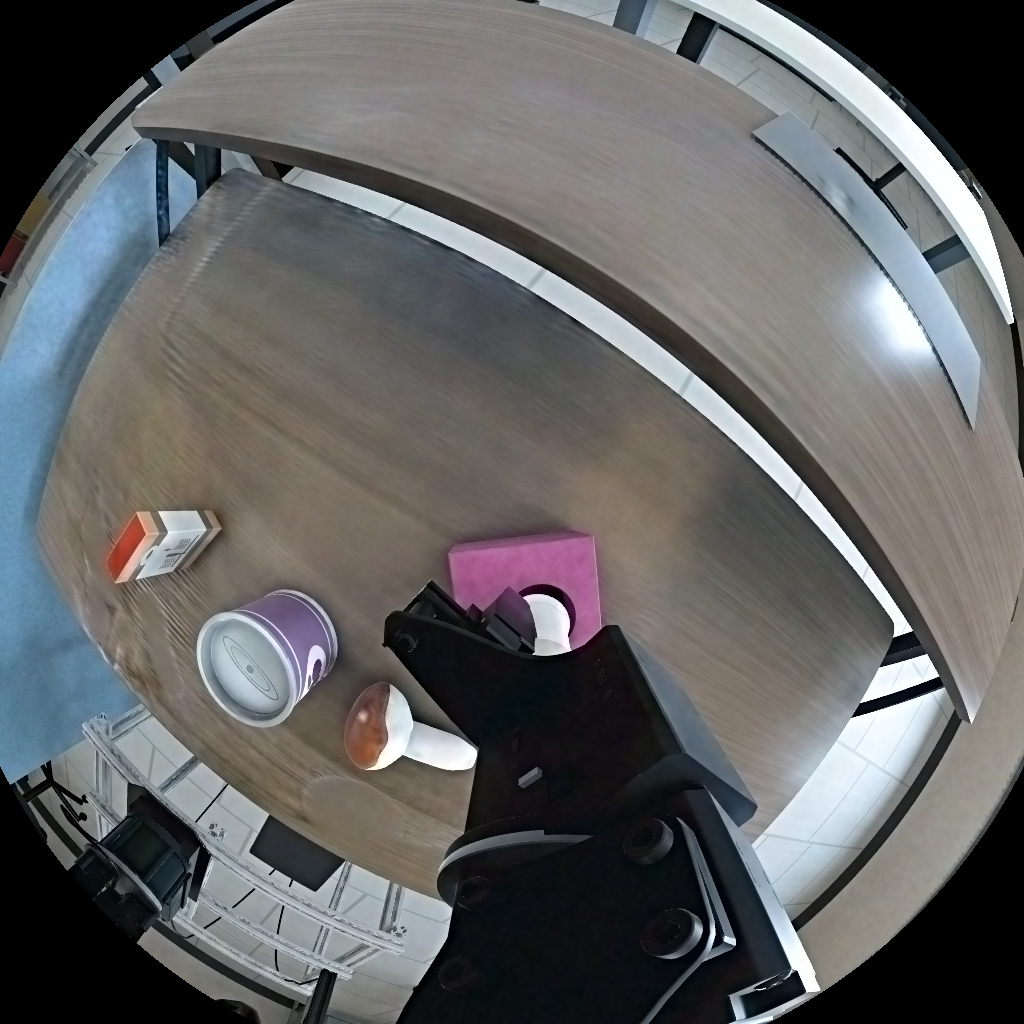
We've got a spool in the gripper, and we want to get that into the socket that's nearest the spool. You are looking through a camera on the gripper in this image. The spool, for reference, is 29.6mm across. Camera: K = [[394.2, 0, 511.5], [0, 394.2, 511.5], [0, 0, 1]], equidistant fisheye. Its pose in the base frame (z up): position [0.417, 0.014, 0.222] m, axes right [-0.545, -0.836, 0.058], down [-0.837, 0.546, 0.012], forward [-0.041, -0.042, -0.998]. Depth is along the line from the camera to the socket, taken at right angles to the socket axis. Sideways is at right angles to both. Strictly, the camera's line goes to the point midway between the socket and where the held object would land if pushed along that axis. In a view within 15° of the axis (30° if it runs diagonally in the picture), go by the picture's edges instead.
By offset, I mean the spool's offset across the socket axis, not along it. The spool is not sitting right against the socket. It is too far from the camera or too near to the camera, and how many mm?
Too far from the camera, by 0.9 mm.
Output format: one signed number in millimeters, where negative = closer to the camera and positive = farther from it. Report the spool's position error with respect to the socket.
0.9
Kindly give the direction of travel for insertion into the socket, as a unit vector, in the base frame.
[0.00, 0.00, -1.00]
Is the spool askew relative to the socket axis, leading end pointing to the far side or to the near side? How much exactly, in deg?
Near side, 2.5°
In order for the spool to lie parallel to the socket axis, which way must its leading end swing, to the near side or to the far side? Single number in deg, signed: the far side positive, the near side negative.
2.5
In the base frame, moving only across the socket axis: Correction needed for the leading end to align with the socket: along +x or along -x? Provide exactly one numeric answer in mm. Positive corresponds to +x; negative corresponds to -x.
0.4
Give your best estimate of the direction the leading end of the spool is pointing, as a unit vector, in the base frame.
[0.02, -0.15, -0.99]
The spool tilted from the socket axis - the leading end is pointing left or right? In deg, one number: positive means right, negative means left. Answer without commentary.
8.2
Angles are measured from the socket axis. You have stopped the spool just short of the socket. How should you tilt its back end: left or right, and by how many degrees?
Right, 8.2°
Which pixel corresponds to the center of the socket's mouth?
(541, 618)
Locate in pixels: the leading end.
(537, 624)
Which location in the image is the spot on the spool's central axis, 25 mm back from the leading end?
(537, 647)
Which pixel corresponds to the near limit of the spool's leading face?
(524, 596)
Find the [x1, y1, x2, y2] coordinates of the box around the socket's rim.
[505, 584, 575, 651]
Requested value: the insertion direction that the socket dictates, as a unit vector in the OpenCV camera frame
[-0.06, -0.01, 1.00]
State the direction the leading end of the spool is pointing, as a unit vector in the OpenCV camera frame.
[0.06, -0.11, 0.99]
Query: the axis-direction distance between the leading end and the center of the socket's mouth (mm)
2.5 mm
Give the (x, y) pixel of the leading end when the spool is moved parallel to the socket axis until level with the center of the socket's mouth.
(536, 622)
